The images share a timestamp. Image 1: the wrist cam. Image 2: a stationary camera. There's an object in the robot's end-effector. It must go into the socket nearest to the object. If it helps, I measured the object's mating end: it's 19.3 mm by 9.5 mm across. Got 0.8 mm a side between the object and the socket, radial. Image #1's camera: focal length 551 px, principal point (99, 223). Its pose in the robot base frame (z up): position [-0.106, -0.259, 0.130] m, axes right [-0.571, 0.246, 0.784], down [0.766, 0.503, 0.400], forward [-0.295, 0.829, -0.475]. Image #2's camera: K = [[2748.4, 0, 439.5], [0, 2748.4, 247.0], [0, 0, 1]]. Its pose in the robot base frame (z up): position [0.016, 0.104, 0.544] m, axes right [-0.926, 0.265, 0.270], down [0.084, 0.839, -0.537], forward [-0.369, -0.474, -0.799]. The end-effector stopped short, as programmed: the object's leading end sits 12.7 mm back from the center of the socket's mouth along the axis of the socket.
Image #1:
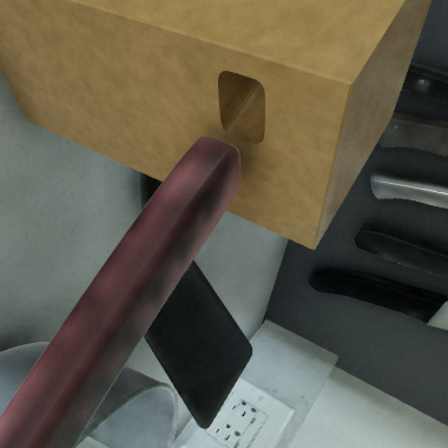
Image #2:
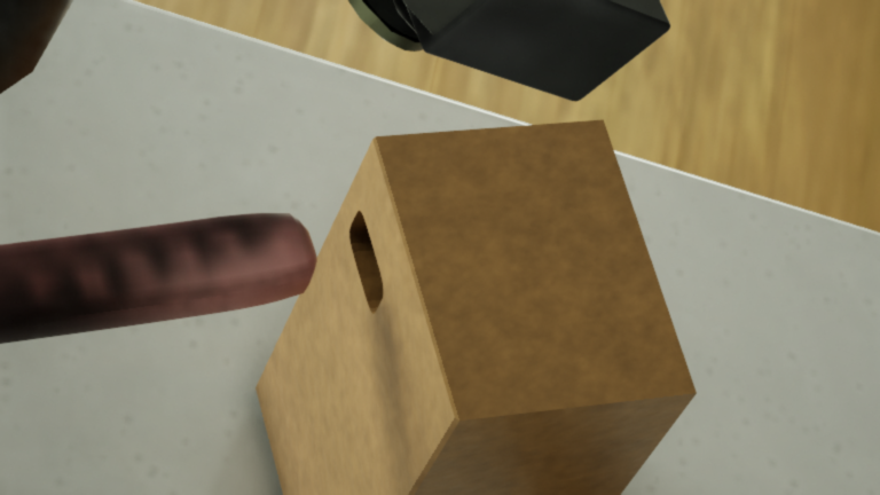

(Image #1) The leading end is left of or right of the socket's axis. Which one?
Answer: Right
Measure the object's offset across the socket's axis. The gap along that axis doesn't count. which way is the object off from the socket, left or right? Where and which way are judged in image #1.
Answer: right
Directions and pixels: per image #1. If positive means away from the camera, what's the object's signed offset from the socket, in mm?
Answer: -3.3 mm
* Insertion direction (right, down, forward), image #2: [0.93, -0.08, 0.37]
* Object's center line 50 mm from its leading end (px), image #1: (84, 358)
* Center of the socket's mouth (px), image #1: (241, 109)
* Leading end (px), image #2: (309, 249)
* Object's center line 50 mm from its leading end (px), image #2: (71, 290)
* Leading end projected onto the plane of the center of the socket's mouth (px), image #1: (257, 108)
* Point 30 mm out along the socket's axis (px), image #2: (226, 274)
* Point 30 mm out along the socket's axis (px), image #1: (167, 214)
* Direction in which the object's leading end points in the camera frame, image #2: [0.91, -0.16, 0.38]
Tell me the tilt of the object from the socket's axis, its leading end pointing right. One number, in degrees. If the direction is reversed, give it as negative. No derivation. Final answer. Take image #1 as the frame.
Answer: 0
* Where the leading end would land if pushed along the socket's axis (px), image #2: (368, 244)
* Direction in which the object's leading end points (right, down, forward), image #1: [0.58, -0.79, 0.22]
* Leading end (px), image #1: (227, 152)
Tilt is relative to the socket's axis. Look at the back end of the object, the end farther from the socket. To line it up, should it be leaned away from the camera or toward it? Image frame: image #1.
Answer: Toward it
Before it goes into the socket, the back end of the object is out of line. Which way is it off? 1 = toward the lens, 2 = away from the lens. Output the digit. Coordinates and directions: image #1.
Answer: 2
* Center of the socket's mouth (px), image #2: (366, 262)
